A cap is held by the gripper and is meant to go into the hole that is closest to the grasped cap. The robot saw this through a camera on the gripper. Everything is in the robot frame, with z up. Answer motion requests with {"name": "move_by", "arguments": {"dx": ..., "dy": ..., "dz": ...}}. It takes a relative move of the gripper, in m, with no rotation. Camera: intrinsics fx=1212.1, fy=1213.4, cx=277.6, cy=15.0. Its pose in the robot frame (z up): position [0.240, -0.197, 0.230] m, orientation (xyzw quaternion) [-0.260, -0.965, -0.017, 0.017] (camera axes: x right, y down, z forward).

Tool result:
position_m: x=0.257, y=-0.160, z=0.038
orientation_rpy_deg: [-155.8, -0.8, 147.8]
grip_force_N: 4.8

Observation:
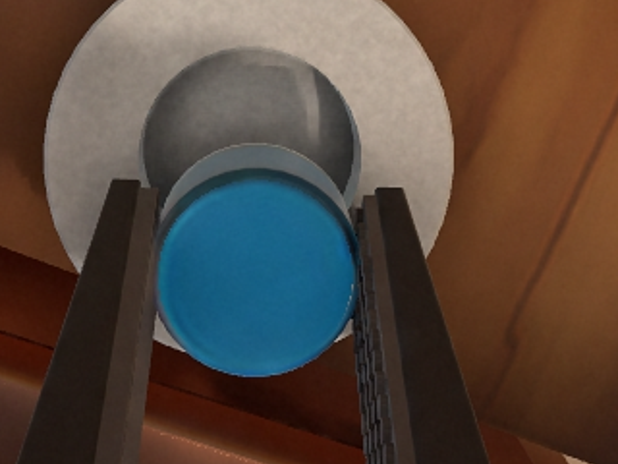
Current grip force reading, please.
4.8 N
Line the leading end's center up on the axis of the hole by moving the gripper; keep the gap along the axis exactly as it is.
{"name": "move_by", "arguments": {"dx": -0.006, "dy": -0.011, "dz": 0.000}}
